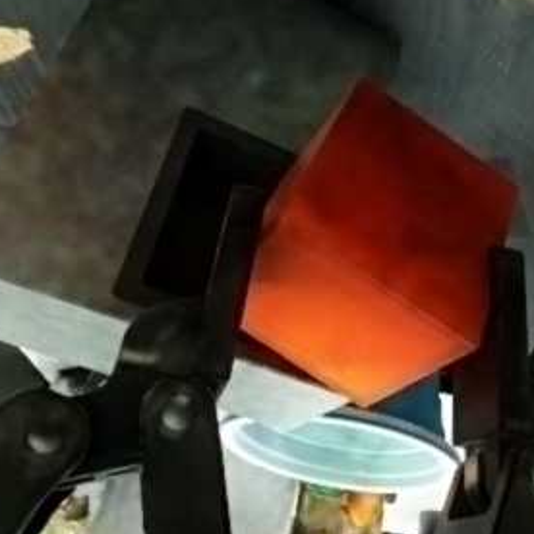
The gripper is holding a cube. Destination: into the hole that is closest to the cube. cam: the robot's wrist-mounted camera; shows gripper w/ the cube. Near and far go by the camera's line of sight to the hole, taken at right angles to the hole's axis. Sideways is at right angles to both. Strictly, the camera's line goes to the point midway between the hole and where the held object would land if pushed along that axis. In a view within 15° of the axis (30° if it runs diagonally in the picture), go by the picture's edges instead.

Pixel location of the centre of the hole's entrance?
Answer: [259, 233]
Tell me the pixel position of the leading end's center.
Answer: [320, 284]
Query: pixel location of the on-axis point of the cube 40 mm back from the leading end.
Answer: [399, 215]
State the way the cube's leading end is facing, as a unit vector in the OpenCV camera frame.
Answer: [-0.46, 0.52, 0.72]
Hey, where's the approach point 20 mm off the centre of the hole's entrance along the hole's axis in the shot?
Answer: [289, 200]
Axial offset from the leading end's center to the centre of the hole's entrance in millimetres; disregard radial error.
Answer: 7 mm
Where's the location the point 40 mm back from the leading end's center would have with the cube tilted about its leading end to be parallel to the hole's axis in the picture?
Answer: [401, 218]
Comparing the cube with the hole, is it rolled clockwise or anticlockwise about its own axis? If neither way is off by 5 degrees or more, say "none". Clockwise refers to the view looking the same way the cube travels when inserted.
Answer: Clockwise
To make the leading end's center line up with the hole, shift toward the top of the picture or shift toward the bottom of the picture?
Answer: Up
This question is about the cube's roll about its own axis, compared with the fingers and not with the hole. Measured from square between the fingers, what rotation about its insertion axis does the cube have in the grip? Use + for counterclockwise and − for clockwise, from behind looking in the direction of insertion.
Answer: -17.7°
